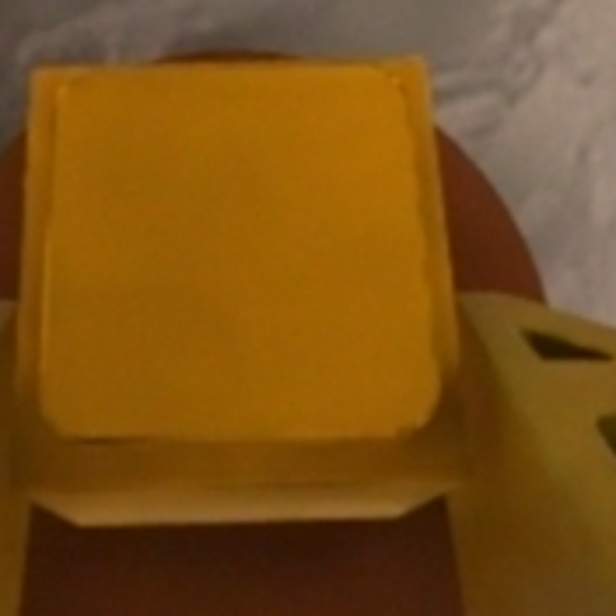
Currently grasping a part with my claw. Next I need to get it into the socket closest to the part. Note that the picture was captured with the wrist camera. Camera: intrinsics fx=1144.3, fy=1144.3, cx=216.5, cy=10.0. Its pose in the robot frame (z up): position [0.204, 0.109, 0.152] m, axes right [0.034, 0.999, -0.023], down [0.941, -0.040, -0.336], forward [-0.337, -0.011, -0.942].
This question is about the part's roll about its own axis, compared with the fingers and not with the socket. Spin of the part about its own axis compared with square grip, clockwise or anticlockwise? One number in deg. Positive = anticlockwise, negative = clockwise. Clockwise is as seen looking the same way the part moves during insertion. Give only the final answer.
+1

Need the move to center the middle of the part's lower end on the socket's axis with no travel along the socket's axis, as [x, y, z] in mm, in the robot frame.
[0.2, -0.2, 0.0]

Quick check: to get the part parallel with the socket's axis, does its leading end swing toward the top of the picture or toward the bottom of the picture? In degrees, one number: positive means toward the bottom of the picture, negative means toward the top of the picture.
-7

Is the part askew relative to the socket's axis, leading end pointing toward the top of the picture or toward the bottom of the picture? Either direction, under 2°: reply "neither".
down

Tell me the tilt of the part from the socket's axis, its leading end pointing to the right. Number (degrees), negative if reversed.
-1

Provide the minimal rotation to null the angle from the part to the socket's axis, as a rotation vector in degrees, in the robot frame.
[1, 7, 0]
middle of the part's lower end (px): [233, 353]
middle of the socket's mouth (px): [232, 358]
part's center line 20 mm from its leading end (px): [234, 311]
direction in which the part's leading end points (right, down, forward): [0.01, 0.46, 0.89]
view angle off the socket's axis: 3°

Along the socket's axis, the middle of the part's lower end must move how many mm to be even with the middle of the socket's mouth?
Hard to tell when looking along the axis: probably 1 to 15 mm. A side view would settle it.
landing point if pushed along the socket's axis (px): [234, 356]
